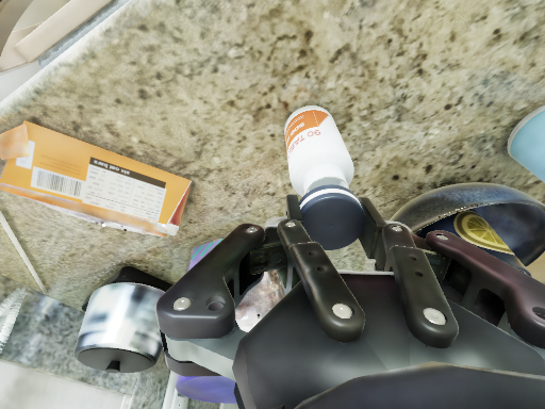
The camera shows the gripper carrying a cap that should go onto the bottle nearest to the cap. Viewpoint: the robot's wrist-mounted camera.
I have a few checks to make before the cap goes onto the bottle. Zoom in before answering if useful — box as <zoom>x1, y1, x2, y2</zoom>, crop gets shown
<zoom>270, 140, 400, 270</zoom>
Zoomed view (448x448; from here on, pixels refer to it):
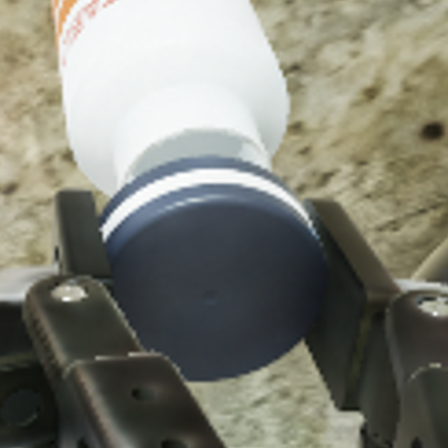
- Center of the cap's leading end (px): (198, 250)
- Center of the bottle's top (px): (195, 187)
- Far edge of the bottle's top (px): (209, 239)
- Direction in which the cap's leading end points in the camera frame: [0.03, -0.54, 0.84]
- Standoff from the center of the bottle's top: 29 mm
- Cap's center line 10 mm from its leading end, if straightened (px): (208, 289)
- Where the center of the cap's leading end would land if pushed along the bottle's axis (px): (173, 154)
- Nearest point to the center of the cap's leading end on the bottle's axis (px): (222, 283)

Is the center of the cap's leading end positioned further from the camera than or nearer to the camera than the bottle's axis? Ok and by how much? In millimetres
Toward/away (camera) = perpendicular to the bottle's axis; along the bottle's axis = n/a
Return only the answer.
10 mm nearer

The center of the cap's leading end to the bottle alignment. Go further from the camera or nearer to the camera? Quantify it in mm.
10 mm further

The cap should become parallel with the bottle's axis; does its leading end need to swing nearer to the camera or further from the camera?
Nearer

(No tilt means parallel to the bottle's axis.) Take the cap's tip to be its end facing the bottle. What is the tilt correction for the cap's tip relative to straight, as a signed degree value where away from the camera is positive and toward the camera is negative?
-10°

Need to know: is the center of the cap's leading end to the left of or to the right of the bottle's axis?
Left

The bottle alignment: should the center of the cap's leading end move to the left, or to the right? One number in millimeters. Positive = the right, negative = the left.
3
